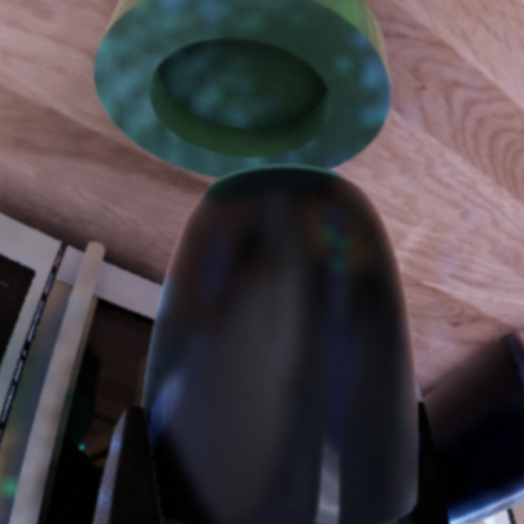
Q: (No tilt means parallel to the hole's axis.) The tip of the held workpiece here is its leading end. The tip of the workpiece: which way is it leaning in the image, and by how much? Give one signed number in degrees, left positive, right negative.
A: 3.2°
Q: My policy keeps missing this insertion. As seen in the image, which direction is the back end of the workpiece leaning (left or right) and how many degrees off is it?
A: Right, 3.2 degrees
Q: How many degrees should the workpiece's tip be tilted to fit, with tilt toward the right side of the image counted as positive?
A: 3.2°
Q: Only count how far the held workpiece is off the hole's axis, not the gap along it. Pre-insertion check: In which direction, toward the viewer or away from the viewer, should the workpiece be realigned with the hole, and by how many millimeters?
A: Toward the viewer, 4 mm
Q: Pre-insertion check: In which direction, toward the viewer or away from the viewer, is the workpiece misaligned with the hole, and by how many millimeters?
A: Away from the viewer, 4 mm
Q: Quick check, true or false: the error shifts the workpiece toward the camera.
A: False
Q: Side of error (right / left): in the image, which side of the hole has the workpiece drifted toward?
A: Right
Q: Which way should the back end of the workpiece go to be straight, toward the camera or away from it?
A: Toward the camera, by 3.0°.
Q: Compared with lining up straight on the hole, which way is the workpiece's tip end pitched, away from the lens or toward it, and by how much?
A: Toward the lens, 3.0°
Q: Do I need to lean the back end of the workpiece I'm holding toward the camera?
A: Yes.
